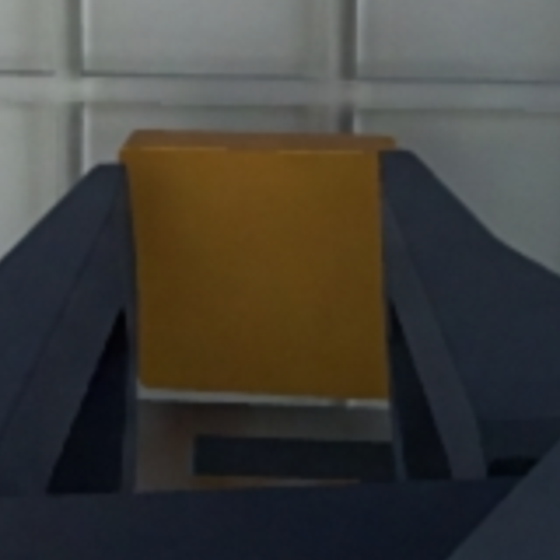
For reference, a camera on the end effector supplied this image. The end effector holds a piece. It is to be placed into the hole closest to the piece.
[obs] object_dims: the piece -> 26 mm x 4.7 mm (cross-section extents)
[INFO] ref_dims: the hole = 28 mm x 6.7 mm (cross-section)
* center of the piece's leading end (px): (273, 384)
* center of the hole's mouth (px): (337, 460)
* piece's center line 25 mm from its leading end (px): (257, 150)
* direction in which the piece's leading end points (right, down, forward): [0.07, 0.91, 0.41]
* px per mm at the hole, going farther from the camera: 6.0
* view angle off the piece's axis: 61°
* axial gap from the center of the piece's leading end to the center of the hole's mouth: 2.1 mm
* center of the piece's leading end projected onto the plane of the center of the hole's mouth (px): (273, 402)
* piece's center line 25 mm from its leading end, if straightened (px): (275, 156)

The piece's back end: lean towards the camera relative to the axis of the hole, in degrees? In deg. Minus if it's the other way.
-3

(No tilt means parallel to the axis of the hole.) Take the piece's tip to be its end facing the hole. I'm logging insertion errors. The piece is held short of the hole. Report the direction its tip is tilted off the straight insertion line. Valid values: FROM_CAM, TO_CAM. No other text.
TO_CAM

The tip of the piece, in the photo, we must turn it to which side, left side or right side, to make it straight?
left

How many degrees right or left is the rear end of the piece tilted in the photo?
4° left.

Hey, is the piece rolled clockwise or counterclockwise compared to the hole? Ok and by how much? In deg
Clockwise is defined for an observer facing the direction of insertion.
clockwise, 8°

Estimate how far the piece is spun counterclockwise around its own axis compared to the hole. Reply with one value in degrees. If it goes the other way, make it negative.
-8

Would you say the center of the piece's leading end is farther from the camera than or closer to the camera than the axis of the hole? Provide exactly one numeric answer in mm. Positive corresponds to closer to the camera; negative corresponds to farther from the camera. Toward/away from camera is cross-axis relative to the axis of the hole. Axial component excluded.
-9.6

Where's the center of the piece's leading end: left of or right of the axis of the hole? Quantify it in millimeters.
left, 6.3 mm

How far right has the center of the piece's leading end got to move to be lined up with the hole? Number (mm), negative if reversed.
6.3

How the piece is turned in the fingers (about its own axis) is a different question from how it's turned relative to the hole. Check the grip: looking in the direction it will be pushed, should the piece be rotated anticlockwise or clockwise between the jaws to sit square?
It should be rotated anticlockwise between the jaws.

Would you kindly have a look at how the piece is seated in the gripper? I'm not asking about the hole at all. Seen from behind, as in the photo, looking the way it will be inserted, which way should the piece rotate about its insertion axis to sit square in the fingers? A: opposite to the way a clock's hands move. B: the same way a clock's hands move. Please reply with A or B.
A
